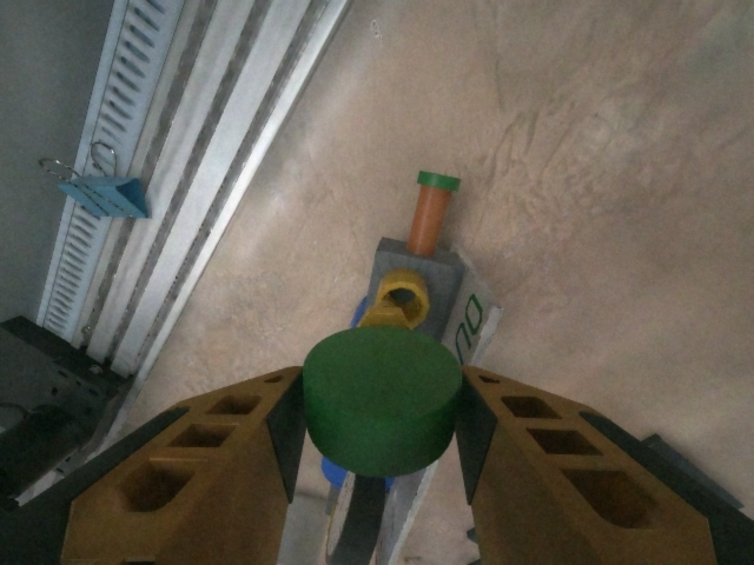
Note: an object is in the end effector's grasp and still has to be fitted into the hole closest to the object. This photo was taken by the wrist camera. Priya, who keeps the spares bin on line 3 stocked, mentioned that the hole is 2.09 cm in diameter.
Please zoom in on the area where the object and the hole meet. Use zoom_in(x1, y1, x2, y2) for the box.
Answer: zoom_in(320, 250, 460, 390)
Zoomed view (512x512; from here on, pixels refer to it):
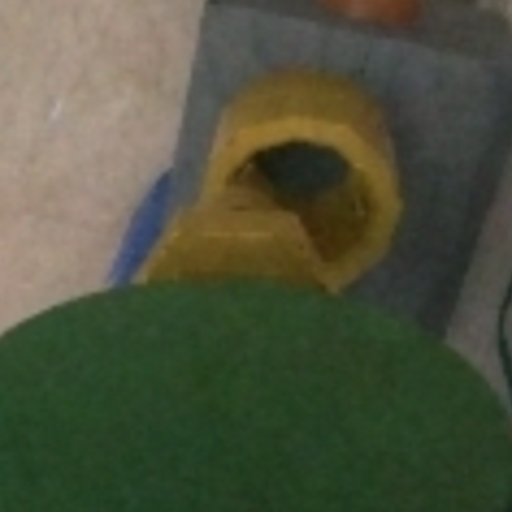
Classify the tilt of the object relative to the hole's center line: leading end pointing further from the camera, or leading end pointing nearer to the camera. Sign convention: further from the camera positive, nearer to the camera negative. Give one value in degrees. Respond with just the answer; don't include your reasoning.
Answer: 5
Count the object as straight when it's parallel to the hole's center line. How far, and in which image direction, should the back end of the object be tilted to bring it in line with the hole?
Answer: 3° to the left
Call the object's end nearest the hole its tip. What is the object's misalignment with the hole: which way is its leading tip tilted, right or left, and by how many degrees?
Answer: Left, 3 degrees
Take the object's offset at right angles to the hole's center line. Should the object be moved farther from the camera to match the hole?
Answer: No
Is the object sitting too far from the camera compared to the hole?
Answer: Yes
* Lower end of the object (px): (237, 229)
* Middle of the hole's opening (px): (298, 209)
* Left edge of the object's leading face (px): (188, 224)
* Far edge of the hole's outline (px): (289, 273)
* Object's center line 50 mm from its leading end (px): (227, 433)
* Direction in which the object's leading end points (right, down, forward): [0.05, -0.29, 0.95]
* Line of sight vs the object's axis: 23°
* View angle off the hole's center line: 27°
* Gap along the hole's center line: 3.9 mm
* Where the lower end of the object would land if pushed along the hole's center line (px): (239, 217)
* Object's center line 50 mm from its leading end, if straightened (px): (194, 466)
